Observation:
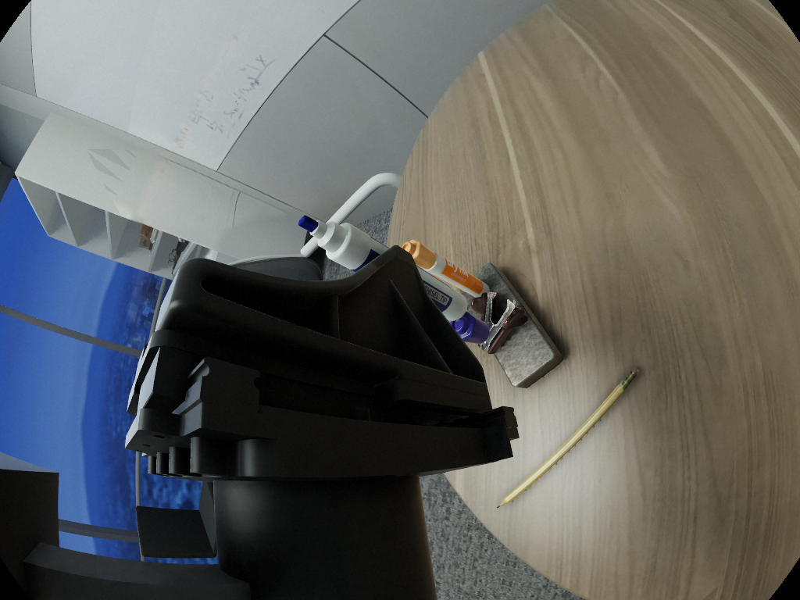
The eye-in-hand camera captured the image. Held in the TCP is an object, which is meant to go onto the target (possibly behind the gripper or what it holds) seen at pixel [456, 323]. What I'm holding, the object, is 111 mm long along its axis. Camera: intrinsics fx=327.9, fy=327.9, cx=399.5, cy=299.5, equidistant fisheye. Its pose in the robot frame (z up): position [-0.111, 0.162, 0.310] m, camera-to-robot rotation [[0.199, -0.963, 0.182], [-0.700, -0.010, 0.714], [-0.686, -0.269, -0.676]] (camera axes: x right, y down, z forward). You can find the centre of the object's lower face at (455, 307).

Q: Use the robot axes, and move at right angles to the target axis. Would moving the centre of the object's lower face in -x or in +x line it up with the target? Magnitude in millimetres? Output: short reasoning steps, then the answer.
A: Move down in the image ≈ 9.0 mm, along [-0.96, 0.28, 0.00]
Move away from the camera ≈ -3.0 mm, along [0.28, 0.96, 0.00]
x: 9.0 × -0.96 + -3.0 × 0.28 = -9.5 mm
=> -x, 9.5 mm
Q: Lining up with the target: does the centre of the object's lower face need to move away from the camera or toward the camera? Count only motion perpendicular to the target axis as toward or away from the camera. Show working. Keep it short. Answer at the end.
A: Leading end at (455, 307), target at (456, 323)
Gap along the axis ≈ 3.6 mm
Pushed straight on, it lands at (458, 308)
Its miss has a component of 3.9 px away from the camera
Scale that way ≈ 1.28 px/mm
Offset = 3.9 / 1.28 = 3.0 mm
=> toward
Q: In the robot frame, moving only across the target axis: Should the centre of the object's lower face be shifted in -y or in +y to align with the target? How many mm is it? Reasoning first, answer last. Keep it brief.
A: Move down in the image ≈ 9.0 mm, along [-0.96, 0.28, 0.00]
Move away from the camera ≈ -3.0 mm, along [0.28, 0.96, 0.00]
y: 9.0 × 0.28 + -3.0 × 0.96 = -0.4 mm
=> -y, 0.4 mm
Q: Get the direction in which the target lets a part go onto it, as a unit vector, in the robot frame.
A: [0.00, 0.00, -1.00]
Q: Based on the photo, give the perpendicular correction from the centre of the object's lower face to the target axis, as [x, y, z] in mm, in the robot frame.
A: [-9.5, -0.4, 0.0]
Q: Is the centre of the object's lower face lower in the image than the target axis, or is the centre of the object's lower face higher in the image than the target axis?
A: higher
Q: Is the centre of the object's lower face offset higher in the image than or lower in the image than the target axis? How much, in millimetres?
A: higher, 9.0 mm
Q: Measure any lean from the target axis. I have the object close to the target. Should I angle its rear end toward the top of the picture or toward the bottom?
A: Bottom
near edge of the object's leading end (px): (465, 311)
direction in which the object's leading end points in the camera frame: [0.66, 0.33, 0.67]
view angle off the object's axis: 39°
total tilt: 4°
